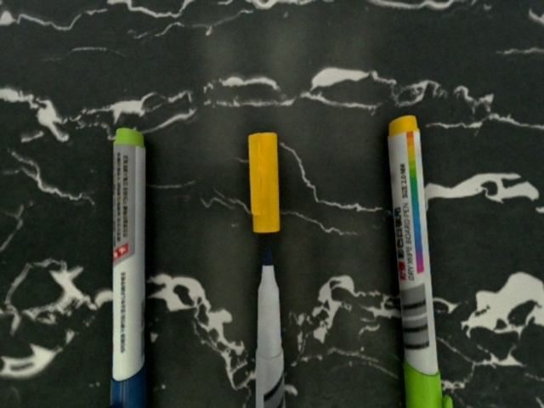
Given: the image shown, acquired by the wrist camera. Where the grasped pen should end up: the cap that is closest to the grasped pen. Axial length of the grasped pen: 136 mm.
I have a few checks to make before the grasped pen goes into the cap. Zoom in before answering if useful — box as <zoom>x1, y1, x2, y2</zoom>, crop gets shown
<zoom>190, 200, 320, 330</zoom>
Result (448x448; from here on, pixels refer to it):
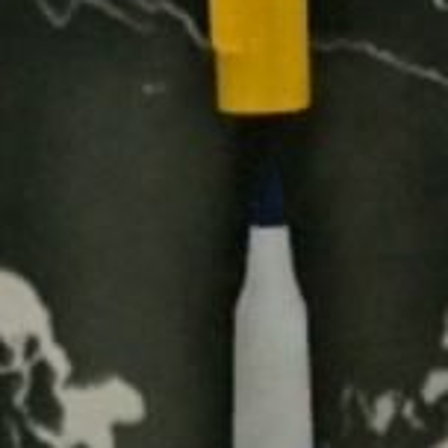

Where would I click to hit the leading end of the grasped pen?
(267, 160)

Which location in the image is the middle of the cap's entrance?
(264, 107)

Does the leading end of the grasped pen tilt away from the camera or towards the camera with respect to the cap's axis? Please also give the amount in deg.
11 degrees away

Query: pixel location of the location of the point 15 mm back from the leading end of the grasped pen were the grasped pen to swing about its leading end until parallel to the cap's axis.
(273, 286)

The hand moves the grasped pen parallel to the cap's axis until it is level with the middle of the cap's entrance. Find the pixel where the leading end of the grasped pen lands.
(265, 107)

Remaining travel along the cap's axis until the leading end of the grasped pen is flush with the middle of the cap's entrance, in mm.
6.4 mm

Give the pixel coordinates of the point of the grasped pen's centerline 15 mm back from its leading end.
(270, 294)

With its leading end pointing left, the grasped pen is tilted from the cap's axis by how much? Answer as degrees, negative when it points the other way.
-1

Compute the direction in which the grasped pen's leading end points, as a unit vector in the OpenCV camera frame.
[-0.02, -0.97, 0.23]

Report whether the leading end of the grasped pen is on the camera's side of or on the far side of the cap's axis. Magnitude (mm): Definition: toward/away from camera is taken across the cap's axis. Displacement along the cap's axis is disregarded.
Unclear from this view: probably between 6.0 mm to the camera's side and 7.0 mm to the far side. A closer look or another angle would help.

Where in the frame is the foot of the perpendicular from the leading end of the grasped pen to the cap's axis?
(266, 160)
